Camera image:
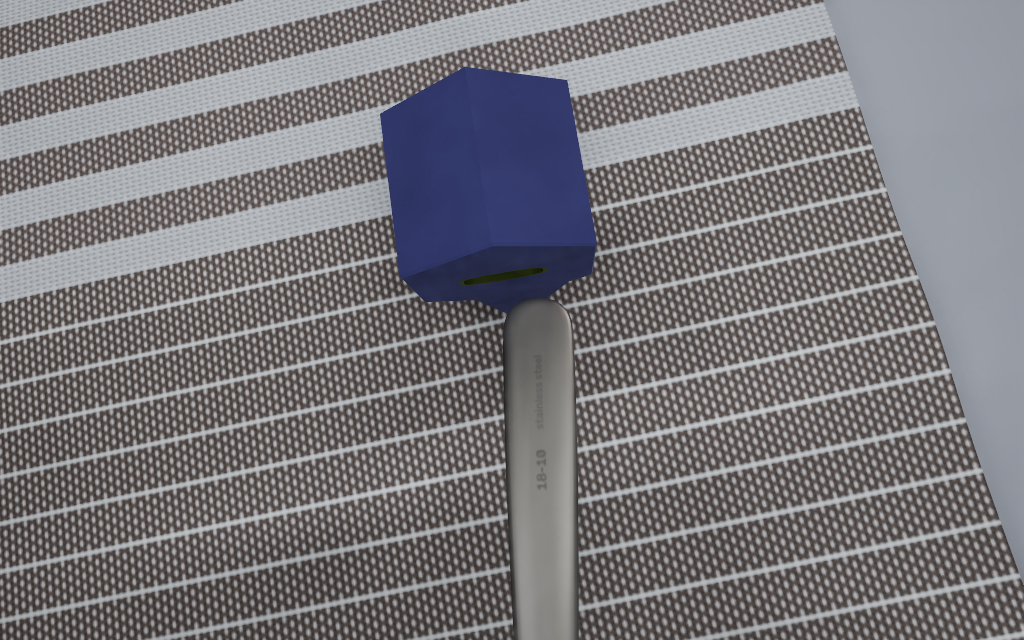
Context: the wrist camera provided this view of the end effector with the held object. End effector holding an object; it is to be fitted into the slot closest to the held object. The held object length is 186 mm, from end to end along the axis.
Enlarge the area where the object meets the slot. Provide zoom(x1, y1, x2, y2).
zoom(400, 150, 780, 530)
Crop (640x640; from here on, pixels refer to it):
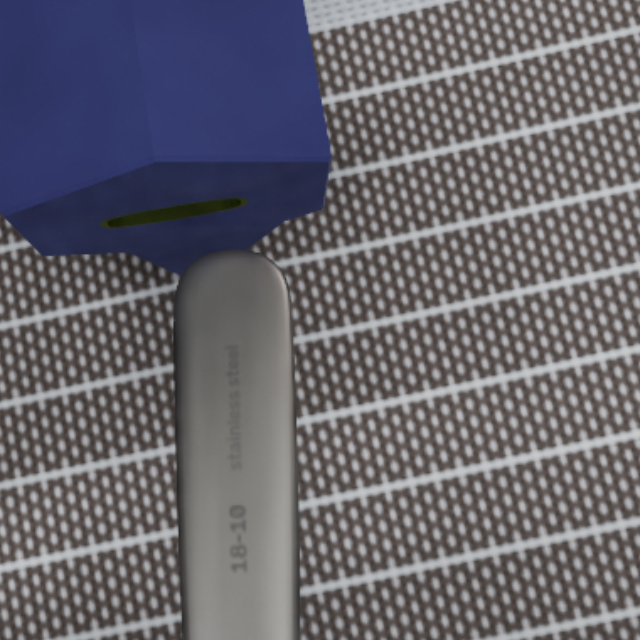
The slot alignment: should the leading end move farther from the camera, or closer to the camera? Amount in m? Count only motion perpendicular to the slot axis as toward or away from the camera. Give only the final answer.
0.0064 m farther
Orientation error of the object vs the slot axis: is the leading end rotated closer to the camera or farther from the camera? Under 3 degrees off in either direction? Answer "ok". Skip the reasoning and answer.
farther
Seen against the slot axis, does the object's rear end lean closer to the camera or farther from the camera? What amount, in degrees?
14 degrees closer
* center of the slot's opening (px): (174, 213)
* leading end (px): (231, 251)
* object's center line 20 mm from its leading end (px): (235, 416)
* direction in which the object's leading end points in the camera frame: [-0.01, -0.90, 0.43]
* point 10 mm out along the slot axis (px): (186, 292)
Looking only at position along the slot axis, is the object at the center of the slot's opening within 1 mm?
no
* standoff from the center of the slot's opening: 0.0072 m
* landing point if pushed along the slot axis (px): (221, 191)
